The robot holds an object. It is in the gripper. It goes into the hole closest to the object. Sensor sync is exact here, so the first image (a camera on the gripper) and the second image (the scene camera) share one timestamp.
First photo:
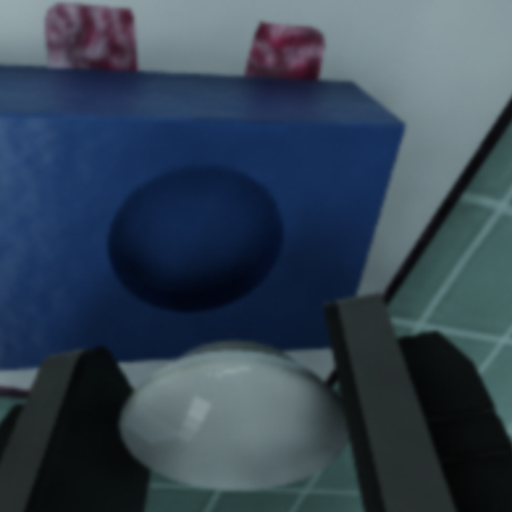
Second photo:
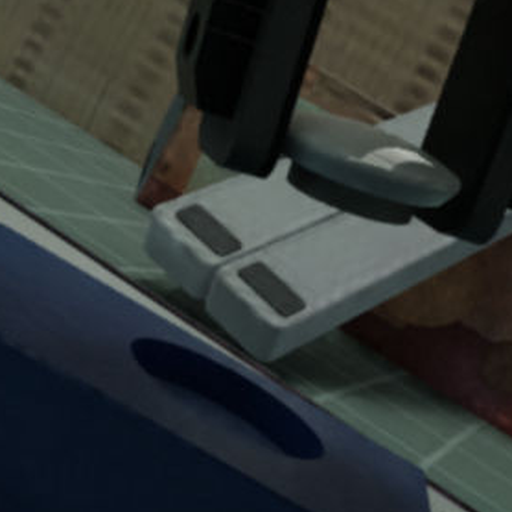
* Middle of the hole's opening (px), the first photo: (198, 245)
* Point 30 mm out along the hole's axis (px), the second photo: (328, 226)
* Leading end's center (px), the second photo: (348, 199)
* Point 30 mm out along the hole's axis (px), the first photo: (226, 359)
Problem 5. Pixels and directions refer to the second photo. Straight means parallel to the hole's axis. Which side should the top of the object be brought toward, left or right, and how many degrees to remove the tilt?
Right, 11°
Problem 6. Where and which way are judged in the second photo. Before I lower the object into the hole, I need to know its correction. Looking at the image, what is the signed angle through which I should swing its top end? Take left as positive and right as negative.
-11°
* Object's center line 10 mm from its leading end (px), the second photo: (371, 133)
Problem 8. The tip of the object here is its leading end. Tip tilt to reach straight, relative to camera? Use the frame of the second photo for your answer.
7° toward the camera.
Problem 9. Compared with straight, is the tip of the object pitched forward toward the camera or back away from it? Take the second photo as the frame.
The tip is pitched back away from the camera.
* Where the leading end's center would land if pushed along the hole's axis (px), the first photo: (200, 245)
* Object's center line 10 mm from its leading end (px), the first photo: (234, 454)
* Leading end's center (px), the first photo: (235, 385)
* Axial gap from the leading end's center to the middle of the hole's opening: 34.8 mm
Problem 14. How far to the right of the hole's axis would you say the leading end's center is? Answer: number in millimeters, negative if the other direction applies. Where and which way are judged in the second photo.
0.5
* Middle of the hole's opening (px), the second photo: (229, 397)
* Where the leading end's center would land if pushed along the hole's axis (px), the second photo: (232, 398)
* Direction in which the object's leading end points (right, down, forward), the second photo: [-0.32, 0.87, 0.37]
